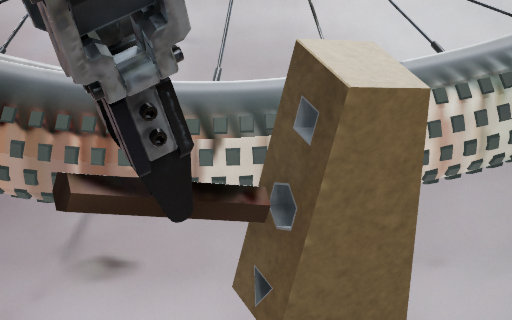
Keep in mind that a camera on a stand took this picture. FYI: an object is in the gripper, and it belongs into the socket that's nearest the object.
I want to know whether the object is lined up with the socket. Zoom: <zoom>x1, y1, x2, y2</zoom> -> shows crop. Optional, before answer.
<zoom>160, 120, 340, 300</zoom>
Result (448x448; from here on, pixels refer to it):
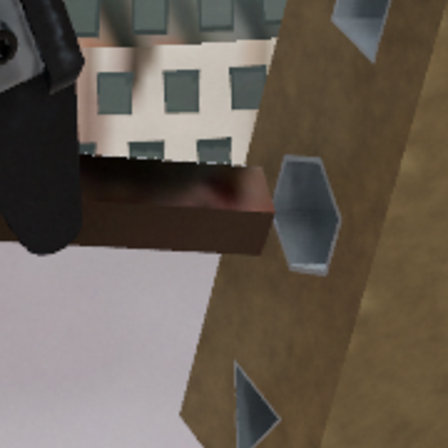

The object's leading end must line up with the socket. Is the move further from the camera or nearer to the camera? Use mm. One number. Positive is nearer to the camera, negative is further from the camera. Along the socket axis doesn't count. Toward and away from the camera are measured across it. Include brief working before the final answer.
Leading end at (246, 209), socket at (305, 214)
Gap along the axis ≈ 8.0 mm
Pushed straight in, it lands at (296, 207)
Its miss has a component of 8.9 px further from the camera
Scale that way ≈ 3.53 px/mm
Offset = 8.9 / 3.53 = 2.5 mm
Answer: +2.5

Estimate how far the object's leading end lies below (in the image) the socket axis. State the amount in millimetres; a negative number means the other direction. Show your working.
Leading end at (246, 209), socket at (305, 214)
Gap along the axis ≈ 8.0 mm
Pushed straight in, it lands at (296, 207)
Its miss has a component of 7.4 px toward the top of the picture
Scale that way ≈ 7.03 px/mm
Offset = 7.4 / 7.03 = 1.1 mm
Answer: -1.1

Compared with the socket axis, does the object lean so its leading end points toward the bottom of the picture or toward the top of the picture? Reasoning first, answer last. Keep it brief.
Leading end at (246, 209)
20 mm back along its center line: (124, 204)
If it were straight, that would be at (120, 214)
The difference has a component of 9.9 px toward the top of the picture
At about 7.25 px/mm, that's 9.9 / 7.25 = 1.4 mm
Its rear end leans asin(1.4 / 20) = 4° that way, so its leading end points toward the bottom of the picture
Answer: down

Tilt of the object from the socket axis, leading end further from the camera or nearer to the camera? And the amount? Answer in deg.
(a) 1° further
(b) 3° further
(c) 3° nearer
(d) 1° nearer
b

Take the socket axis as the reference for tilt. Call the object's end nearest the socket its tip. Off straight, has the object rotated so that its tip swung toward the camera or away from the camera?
Away from the camera
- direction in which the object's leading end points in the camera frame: [0.85, 0.06, 0.53]
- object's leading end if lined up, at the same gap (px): (255, 216)
